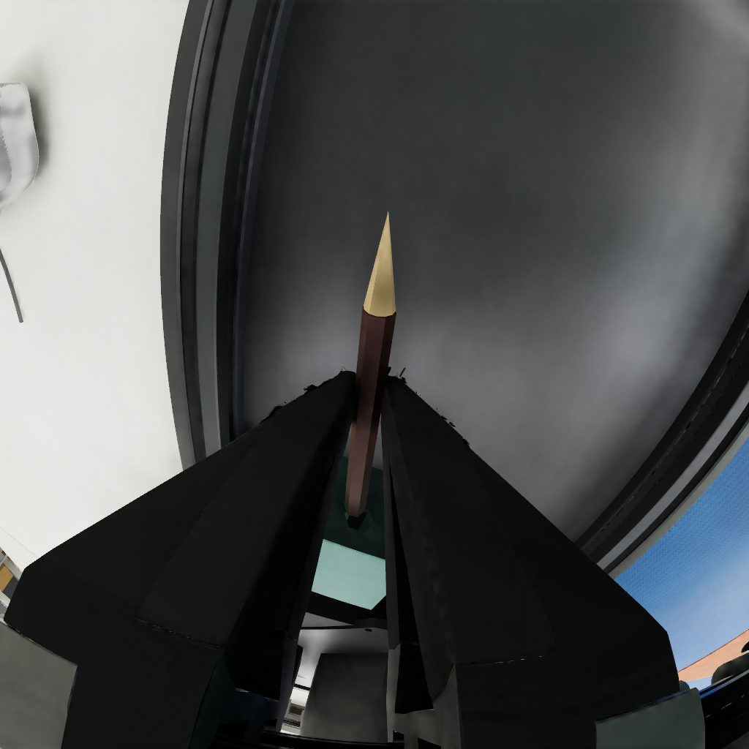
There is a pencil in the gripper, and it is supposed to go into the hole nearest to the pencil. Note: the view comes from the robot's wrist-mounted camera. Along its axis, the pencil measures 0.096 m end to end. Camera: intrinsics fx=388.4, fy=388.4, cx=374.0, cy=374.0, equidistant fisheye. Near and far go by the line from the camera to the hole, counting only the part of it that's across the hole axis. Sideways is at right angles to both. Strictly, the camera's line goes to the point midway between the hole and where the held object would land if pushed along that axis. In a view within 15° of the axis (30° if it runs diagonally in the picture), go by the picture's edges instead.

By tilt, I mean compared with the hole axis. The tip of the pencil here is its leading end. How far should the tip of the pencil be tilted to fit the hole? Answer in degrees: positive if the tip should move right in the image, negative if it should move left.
-9.7°
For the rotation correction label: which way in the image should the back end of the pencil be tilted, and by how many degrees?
Right, 9.7°
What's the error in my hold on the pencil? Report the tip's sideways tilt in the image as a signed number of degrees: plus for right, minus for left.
9.7°
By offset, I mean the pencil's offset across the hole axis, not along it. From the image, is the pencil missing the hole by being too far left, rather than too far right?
Yes
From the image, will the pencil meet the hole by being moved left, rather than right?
No
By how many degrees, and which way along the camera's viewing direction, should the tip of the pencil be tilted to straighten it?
8.7° toward the camera
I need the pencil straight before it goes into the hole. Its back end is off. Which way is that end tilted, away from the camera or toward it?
Toward the camera.
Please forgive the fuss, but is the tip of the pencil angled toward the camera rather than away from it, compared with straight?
No
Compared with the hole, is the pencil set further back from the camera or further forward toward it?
Further back
